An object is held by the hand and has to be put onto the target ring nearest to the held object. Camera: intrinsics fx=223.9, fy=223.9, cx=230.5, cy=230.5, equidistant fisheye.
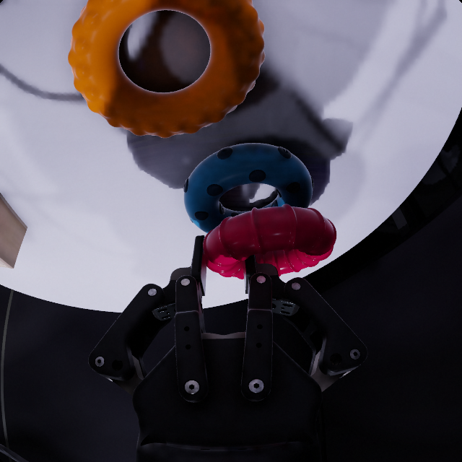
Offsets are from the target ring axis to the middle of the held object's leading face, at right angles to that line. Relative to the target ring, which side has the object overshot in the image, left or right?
Right
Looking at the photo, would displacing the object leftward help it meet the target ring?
Yes
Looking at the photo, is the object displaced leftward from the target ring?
No
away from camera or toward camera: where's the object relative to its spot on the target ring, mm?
away from camera, 13.4 mm
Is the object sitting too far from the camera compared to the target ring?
Yes
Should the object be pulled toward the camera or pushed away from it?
pulled
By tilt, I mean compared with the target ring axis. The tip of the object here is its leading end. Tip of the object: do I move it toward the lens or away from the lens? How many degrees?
Away from the lens, 8°
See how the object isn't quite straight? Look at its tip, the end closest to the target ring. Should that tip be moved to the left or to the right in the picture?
Left
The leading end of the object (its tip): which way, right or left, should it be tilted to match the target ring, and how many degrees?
Left, 2°
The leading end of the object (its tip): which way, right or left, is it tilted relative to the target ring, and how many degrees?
Right, 2°
